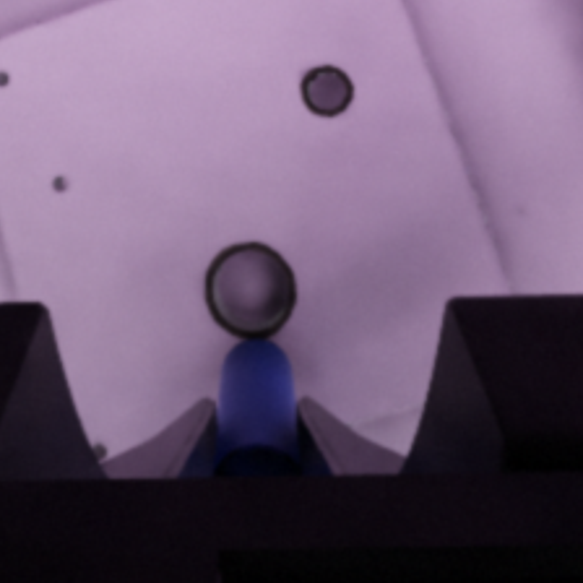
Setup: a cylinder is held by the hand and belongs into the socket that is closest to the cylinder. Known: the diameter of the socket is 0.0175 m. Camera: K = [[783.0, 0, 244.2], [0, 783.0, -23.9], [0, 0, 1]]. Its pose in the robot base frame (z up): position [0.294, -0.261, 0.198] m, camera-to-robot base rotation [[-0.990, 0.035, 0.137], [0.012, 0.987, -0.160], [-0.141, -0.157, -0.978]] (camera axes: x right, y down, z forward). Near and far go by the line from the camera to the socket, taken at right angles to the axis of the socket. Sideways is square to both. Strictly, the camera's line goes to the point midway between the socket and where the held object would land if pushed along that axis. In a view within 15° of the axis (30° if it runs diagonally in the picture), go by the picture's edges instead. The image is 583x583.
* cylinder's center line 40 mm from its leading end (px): (258, 468)
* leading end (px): (256, 374)
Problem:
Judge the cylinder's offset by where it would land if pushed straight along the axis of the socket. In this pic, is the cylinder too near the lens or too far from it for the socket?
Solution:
Too far
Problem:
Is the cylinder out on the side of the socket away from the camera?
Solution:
Yes
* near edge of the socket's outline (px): (266, 254)
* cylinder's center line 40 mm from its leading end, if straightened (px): (227, 454)
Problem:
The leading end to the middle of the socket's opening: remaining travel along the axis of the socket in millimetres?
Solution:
Unclear when looking along the axis: probably 2 to 22 mm. A look from the side would settle it.
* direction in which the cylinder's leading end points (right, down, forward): [0.01, 0.10, 0.99]
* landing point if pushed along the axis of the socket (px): (259, 367)
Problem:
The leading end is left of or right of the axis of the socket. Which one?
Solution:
right
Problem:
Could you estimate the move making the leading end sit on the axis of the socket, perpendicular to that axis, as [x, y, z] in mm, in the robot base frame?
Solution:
[1.8, -16.7, 0.0]
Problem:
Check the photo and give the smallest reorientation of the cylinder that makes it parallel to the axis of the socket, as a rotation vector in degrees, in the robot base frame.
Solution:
[3, 8, 0]
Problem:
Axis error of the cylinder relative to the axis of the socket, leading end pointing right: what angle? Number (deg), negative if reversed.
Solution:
-8
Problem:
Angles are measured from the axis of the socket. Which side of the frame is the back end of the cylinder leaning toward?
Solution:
Right
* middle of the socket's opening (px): (250, 290)
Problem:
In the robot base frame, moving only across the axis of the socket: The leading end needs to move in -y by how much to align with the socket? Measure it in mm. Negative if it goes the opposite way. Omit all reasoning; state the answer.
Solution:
16.7
